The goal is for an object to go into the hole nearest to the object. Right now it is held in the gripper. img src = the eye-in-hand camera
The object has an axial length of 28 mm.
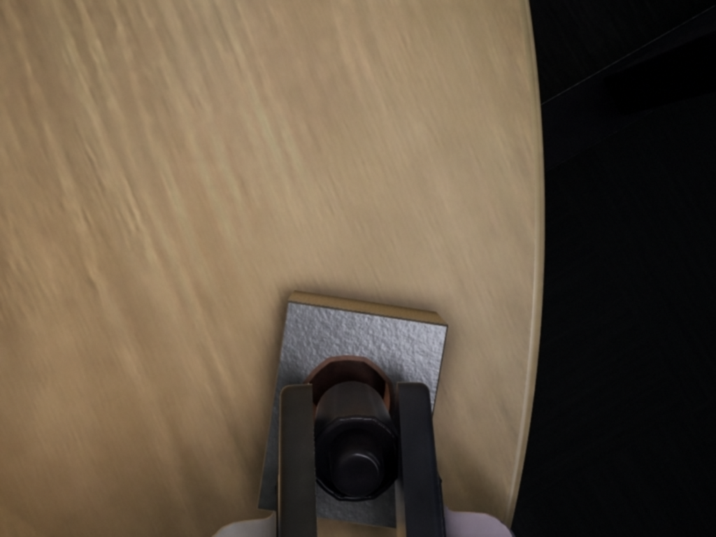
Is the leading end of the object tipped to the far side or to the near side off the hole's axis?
Near side

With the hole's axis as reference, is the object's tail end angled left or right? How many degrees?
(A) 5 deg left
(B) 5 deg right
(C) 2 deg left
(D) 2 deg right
D

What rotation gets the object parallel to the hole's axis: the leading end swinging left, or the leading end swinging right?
Right
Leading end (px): (350,413)
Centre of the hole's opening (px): (347,401)
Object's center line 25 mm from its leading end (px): (356,466)
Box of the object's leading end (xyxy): [315, 380, 385, 446]
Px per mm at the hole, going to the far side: 4.1
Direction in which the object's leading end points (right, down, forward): [-0.06, -0.19, 0.98]
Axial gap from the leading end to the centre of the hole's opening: 8.4 mm
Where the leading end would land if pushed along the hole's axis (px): (350,403)
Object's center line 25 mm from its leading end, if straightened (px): (352,451)
